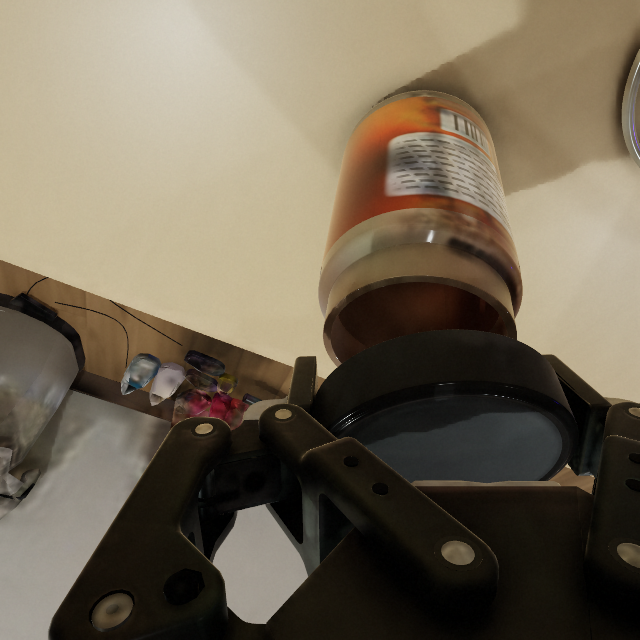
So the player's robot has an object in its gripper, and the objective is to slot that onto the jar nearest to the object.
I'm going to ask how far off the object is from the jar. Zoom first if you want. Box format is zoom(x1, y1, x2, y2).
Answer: zoom(240, 130, 620, 510)
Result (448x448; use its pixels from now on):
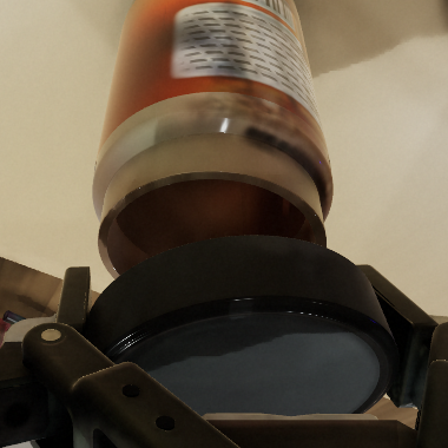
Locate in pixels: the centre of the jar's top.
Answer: [207, 253]
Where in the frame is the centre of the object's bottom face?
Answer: [226, 331]
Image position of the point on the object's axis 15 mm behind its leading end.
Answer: [236, 383]
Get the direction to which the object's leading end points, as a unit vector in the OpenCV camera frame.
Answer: [0.00, -0.71, 0.71]
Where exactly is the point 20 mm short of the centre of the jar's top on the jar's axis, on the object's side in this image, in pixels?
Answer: [207, 310]
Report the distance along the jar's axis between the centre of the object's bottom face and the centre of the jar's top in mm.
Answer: 26.8 mm
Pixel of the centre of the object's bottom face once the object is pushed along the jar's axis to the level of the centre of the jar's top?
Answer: [224, 252]
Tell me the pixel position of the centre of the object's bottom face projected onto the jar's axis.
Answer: [207, 332]
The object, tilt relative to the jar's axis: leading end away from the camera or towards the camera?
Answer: Away
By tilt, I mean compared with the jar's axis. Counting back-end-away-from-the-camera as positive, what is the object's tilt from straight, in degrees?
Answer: -2 degrees
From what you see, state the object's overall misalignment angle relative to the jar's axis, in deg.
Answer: 8 deg
